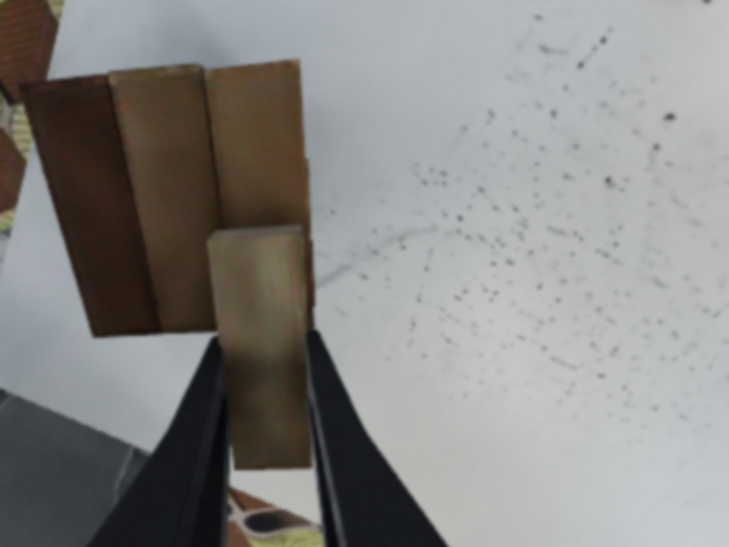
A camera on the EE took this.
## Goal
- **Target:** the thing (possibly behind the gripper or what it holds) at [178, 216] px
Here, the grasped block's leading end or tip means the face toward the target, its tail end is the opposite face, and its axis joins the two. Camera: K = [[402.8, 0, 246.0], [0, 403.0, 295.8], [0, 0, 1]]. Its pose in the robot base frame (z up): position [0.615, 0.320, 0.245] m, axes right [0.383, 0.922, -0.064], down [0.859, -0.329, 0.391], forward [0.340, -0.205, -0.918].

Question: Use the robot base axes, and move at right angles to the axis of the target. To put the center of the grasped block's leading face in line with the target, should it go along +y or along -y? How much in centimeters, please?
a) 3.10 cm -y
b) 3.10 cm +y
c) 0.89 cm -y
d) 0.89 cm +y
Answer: c

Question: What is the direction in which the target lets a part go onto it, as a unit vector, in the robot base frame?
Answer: [0.00, 0.00, -1.00]

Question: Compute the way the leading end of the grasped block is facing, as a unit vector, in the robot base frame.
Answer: [0.07, -0.02, -1.00]

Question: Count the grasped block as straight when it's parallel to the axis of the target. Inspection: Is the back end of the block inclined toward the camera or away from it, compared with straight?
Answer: The back end is inclined 4° toward the camera.

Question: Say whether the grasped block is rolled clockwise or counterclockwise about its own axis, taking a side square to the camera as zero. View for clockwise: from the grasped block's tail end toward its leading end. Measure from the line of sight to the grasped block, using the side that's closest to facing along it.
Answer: counterclockwise

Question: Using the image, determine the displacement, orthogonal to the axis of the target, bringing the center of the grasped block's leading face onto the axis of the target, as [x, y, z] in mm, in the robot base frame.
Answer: [-41.7, -8.9, 0.0]

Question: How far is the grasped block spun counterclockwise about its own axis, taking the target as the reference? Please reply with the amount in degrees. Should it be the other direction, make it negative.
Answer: -1

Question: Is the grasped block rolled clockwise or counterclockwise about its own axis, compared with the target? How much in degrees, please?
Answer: 1° clockwise

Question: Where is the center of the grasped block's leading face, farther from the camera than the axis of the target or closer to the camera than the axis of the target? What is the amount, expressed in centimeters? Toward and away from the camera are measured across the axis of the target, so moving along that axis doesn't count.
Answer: 2.60 cm farther

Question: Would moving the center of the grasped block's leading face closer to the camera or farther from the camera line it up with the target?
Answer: closer

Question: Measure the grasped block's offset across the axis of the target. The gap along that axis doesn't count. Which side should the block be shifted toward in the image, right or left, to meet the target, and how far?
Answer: Left, 33.8 mm

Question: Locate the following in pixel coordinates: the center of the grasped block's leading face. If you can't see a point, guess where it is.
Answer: x=266, y=344

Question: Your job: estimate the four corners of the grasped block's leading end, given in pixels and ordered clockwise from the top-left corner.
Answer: x=214, y=230, x=301, y=223, x=310, y=440, x=238, y=442

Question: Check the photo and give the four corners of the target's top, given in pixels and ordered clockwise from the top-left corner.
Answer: x=104, y=71, x=199, y=57, x=237, y=332, x=163, y=337

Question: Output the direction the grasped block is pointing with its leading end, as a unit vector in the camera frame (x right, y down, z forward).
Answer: [0.07, -0.33, 0.94]

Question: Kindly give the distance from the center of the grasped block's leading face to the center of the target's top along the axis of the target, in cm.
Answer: 0.54

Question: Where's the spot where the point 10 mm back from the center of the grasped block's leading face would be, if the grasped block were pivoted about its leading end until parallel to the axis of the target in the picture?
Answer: x=265, y=363

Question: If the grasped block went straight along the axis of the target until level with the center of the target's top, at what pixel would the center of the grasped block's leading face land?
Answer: x=266, y=335
